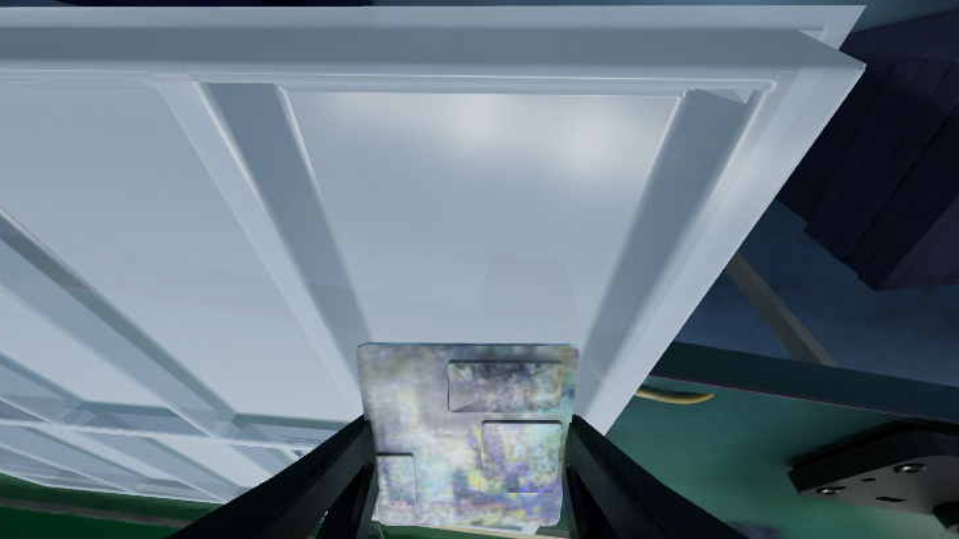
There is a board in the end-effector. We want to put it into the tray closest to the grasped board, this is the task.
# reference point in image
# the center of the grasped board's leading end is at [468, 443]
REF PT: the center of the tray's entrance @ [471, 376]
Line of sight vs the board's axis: 46°
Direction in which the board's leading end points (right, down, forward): [0.00, -0.32, 0.95]
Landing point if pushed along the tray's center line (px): [474, 377]
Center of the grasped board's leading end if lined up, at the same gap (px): [465, 442]
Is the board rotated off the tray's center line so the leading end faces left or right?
Left
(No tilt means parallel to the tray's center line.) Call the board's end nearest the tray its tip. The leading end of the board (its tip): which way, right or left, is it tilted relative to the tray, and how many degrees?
Left, 3°
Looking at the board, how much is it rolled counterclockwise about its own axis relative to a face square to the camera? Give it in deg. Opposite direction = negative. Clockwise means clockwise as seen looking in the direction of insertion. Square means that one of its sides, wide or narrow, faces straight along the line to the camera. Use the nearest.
1
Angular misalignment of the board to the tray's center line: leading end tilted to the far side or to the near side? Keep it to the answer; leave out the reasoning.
Far side
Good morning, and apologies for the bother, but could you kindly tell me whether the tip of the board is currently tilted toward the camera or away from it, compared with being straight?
Away
